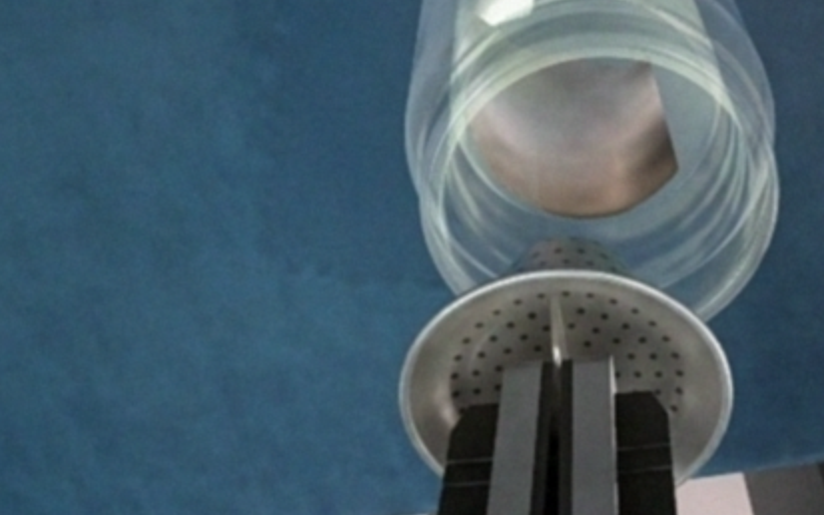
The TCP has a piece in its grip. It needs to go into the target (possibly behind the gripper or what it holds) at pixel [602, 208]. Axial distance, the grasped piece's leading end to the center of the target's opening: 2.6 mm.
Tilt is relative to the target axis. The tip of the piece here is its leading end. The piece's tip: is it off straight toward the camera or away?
Toward, by 5°.

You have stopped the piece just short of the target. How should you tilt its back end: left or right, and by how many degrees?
Right, 4°

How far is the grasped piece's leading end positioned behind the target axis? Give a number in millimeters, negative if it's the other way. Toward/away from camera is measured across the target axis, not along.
12

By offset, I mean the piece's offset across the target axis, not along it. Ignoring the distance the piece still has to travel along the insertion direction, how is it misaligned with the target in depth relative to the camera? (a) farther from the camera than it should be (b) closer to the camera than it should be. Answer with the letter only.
a

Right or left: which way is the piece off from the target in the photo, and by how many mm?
Left, 7 mm

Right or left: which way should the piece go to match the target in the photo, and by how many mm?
Right, 7 mm
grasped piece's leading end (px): (569, 289)
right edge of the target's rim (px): (760, 190)
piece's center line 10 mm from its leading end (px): (568, 328)
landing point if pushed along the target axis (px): (569, 280)
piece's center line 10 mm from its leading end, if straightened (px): (572, 323)
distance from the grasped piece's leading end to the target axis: 14 mm
